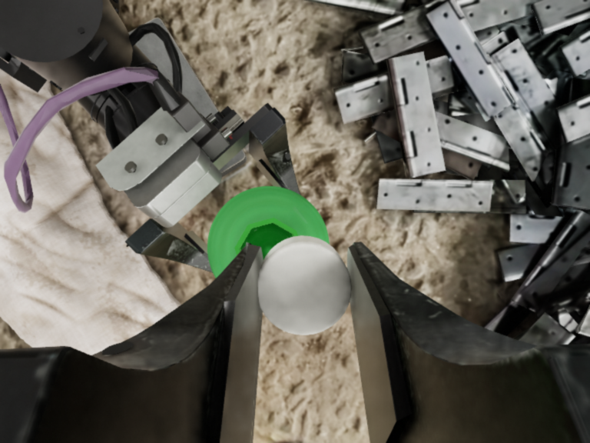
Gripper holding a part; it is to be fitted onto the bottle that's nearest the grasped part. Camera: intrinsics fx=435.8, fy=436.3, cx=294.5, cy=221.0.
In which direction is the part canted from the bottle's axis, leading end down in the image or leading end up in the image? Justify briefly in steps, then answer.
Leading end at [302, 278]
10 mm back along its center line: [303, 285]
If it were straight, that would be at [305, 281]
The difference has a component of 4.4 px down in the image
At about 3.12 px/mm, that's 4.4 / 3.12 = 1.4 mm
Its back end leans asin(1.4 / 10) = 8° that way, so its leading end points up in the image
So: up
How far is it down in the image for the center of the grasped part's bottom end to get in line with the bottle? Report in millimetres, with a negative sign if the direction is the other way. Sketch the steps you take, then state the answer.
Leading end at [302, 278], bottle at [269, 251]
Gap along the axis ≈ 5.9 mm
Pushed straight on, it lands at [301, 276]
Its miss has a component of 25.0 px down in the image
Scale that way ≈ 2.8 px/mm
Offset = 25.0 / 2.8 = 8.9 mm
So: -8.9
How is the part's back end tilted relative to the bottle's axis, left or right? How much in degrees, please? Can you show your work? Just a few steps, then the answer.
Leading end at [302, 278]
10 mm back along its center line: [303, 285]
If it were straight, that would be at [305, 281]
The difference has a component of 1.5 px left
At about 3.09 px/mm, that's 1.5 / 3.09 = 0.5 mm
Its back end leans asin(0.5 / 10) = 3° that way, so its leading end points right
So: left, 3°
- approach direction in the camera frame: [-0.06, 0.04, 1.00]
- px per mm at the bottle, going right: 2.8
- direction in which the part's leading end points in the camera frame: [-0.01, -0.10, 0.99]
